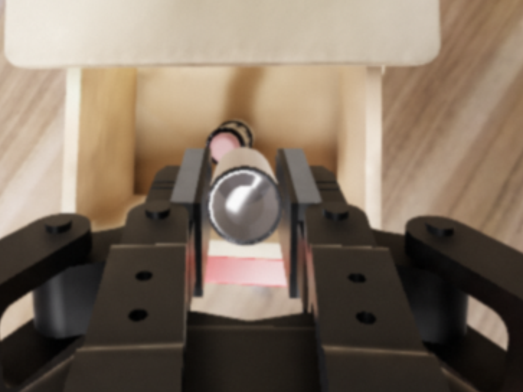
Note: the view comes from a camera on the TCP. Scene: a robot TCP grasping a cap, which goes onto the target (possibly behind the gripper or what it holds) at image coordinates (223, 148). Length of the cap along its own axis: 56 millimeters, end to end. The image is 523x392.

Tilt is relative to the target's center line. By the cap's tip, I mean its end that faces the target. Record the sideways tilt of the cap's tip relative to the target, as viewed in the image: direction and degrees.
Left, 4°
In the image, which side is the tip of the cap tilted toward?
Left
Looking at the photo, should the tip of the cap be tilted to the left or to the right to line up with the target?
To the right.
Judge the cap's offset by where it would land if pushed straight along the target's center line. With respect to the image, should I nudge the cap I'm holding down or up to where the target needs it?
up
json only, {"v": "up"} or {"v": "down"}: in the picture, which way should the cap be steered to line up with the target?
{"v": "up"}
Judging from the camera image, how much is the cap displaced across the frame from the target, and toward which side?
9.3 mm toward the right
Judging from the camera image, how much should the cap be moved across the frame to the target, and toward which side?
9.3 mm toward the left
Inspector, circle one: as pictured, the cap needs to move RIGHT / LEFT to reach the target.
Left
